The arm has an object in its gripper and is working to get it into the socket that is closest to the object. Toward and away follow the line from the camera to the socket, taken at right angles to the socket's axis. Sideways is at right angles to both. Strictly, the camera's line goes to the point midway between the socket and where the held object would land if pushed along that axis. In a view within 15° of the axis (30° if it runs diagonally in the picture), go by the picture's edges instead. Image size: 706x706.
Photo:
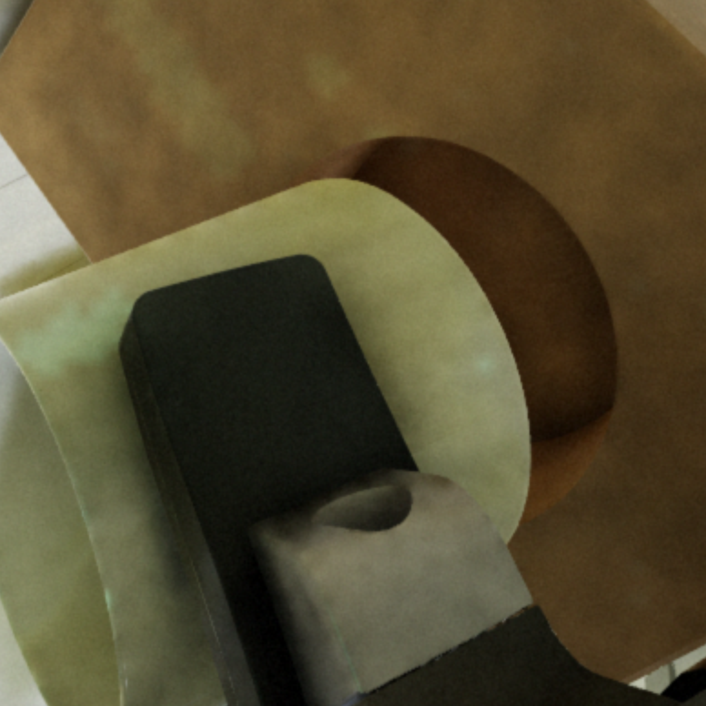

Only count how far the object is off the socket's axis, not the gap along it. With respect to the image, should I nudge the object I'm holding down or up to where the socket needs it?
up
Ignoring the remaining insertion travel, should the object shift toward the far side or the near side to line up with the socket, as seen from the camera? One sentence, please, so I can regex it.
It should shift toward the far side.
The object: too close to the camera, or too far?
Too close
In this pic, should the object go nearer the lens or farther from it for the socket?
Farther
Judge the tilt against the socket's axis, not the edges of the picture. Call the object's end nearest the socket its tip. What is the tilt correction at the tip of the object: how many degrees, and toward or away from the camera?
19° away from the camera
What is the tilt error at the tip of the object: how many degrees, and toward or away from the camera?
19° toward the camera
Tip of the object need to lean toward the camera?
No
